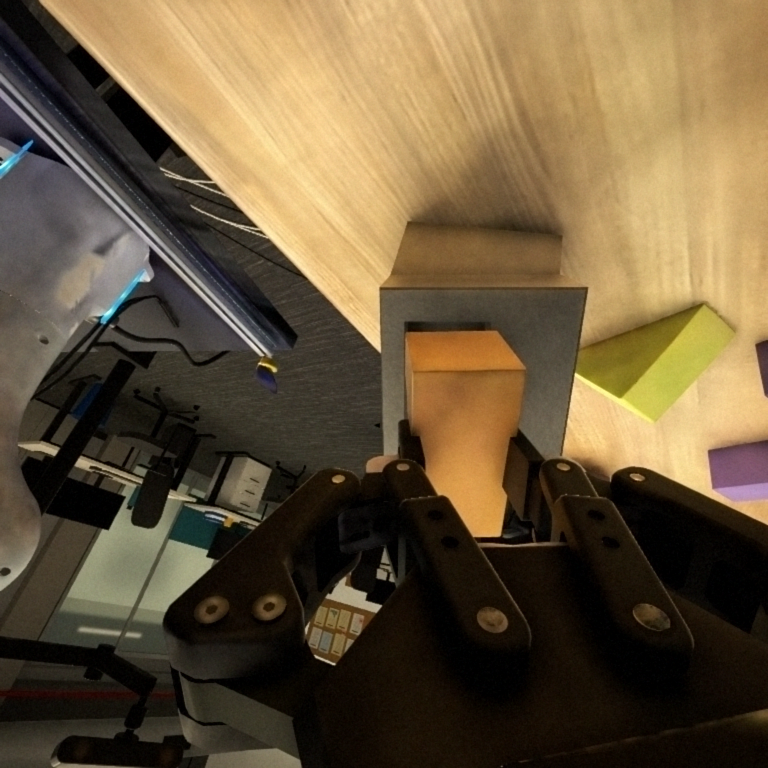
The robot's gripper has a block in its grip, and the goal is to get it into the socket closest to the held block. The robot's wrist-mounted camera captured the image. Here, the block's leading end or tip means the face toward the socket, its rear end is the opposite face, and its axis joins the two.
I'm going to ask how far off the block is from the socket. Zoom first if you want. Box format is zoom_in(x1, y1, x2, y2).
zoom_in(350, 220, 670, 540)
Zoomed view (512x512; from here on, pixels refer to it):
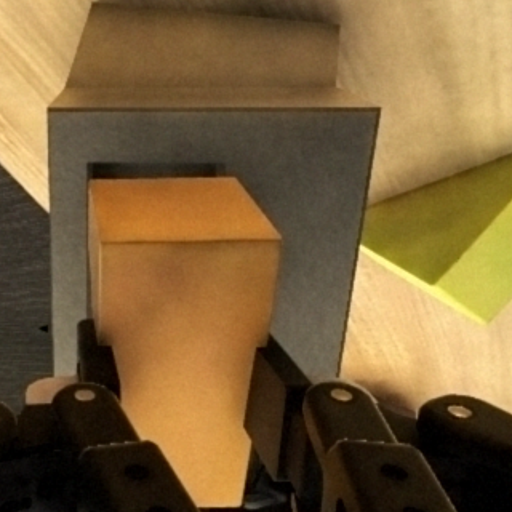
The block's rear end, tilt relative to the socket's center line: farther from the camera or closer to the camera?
Farther
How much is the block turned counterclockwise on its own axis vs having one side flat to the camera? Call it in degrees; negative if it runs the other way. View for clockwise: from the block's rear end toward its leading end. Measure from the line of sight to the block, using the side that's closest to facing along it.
-17
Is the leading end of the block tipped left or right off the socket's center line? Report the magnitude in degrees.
Left, 7°
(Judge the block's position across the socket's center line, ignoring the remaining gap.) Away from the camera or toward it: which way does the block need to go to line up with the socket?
away
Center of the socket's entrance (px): (150, 287)
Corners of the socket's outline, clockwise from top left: (85, 161), (226, 162), (208, 399), (86, 393)
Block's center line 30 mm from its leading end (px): (171, 368)
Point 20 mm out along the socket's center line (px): (151, 316)
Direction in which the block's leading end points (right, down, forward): [-0.02, -0.45, 0.89]
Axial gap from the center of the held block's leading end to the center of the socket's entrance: 18 mm
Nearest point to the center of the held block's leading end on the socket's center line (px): (151, 312)
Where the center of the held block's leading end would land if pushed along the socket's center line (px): (152, 280)
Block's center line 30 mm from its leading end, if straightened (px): (154, 357)
